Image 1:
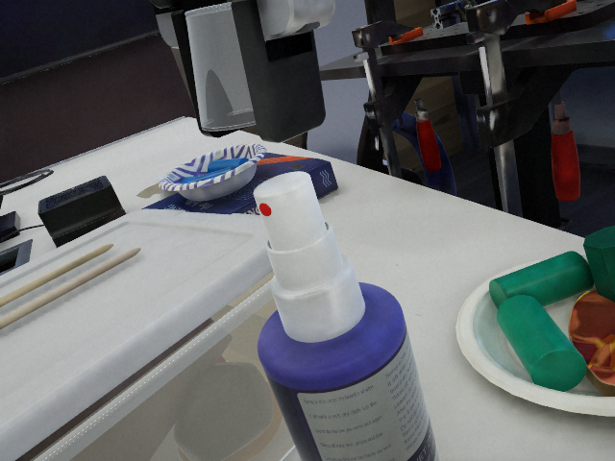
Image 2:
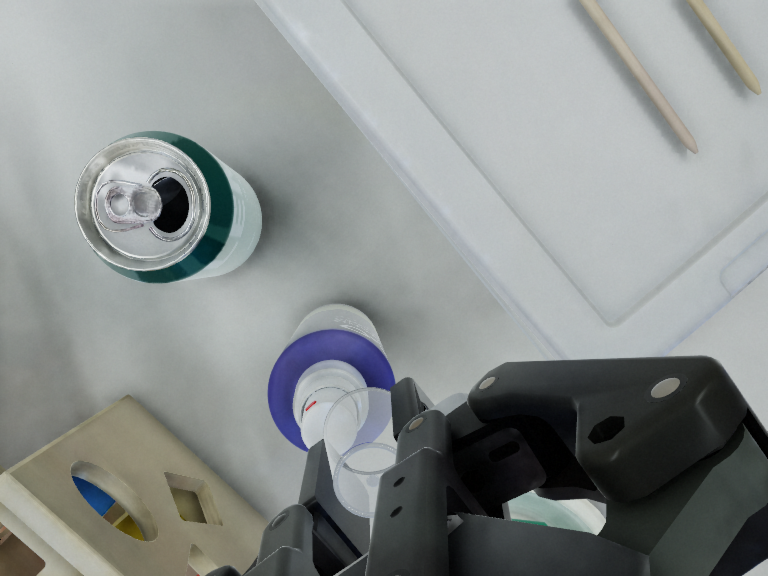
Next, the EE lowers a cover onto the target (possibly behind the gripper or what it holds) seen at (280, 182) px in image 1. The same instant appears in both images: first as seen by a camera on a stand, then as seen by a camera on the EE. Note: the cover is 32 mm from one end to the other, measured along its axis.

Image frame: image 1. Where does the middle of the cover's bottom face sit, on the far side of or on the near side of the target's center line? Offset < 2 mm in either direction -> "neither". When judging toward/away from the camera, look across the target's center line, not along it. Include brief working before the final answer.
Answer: Image 1: leading end at (244, 119), target at (280, 182)
Image 2: leading end at (369, 430), target at (329, 430)
Let g be the gap along the axis, d the offset away from image 1's camera, and s the offset to the right in image 1
s ≈ -4.3 mm
In image 1 it looks 21.4 mm out along the axis: 0.96 g + 0.29 d = 21.4
In image 2 it looks 11.3 mm across the axis (right is positive): 0.99 d + 0.13 s = 11.3
Solving: g = 18.7 mm, d = 12.0 mm
Answer: far side
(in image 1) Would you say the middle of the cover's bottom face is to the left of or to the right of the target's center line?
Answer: left
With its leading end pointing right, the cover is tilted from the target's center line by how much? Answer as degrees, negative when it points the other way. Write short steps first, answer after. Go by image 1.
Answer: Leading end at (244, 119)
30 mm back along its center line: (219, 12)
If it were straight, that would be at (207, 15)
The difference has a component of 12.1 px right
At about 3.61 px/mm, that's 12.1 / 3.61 = 3.4 mm
Its back end leans asin(3.4 / 30) = 7° that way, so its leading end points left
Answer: -7
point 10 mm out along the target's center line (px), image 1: (270, 150)
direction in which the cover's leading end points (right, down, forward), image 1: [0.17, 0.90, 0.40]
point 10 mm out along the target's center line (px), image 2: (328, 439)
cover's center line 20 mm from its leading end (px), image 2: (371, 460)
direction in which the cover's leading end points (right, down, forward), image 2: [-0.05, -0.16, 0.99]
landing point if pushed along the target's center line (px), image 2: (367, 414)
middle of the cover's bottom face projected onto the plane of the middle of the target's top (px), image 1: (263, 176)
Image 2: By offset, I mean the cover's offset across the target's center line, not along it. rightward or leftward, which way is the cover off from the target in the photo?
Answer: rightward
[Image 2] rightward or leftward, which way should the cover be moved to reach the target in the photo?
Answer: leftward
